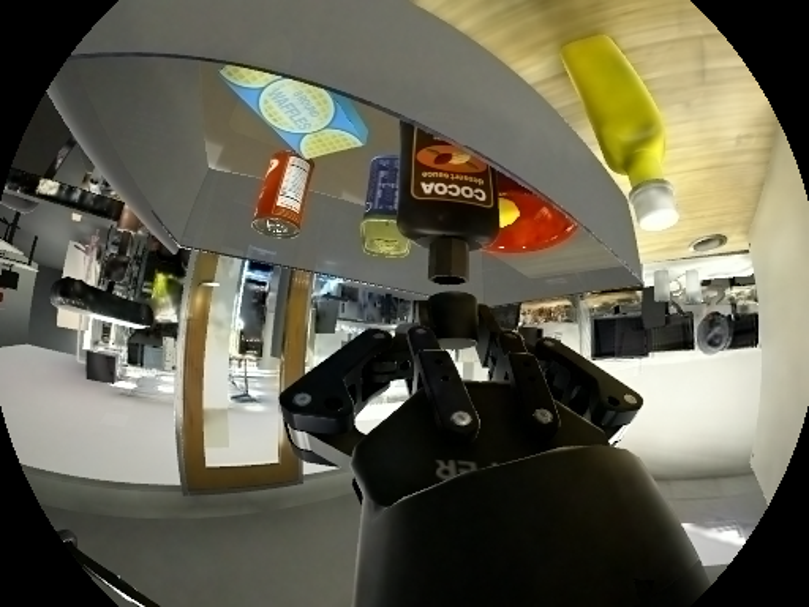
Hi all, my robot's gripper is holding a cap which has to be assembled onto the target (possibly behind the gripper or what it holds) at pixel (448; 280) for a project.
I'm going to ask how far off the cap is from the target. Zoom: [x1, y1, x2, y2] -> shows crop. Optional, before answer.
[390, 230, 550, 390]
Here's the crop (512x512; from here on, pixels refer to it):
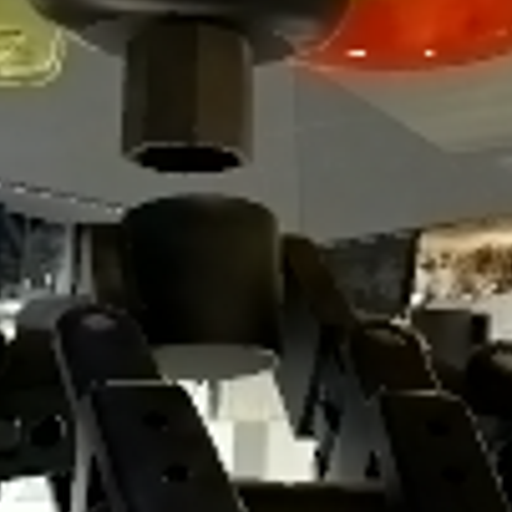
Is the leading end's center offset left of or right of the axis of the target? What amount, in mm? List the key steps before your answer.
Leading end at [198, 226], target at [186, 160]
Gap along the axis ≈ 13.1 mm
Pushed straight on, it lands at [200, 157]
Its miss has a component of 13.7 px right
Scale that way ≈ 5.26 px/mm
Offset = 13.7 / 5.26 = 2.6 mm
=> 2.6 mm right
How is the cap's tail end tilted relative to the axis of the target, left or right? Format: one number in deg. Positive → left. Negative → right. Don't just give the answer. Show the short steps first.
Leading end at [198, 226]
20 mm back along its center line: [198, 330]
If it were straight, that would be at [193, 333]
The difference has a component of 3.8 px right
At about 5.53 px/mm, that's 3.8 / 5.53 = 0.7 mm
Its tail end leans asin(0.7 / 20) = 2° that way, so its leading end points left
=> -2
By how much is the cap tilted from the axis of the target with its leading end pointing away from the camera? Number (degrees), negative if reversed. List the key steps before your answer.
If it were straight, the cap would be seen about 79° from end-on
It's seen about 68° from end-on
Its tail end leans 79 - 68 = 11° closer to the camera, so its leading end points farther from the camera
=> 11
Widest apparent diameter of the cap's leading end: 161 px
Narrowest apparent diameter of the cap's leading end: 62 px
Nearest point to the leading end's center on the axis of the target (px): [184, 228]
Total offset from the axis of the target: 3.6 mm
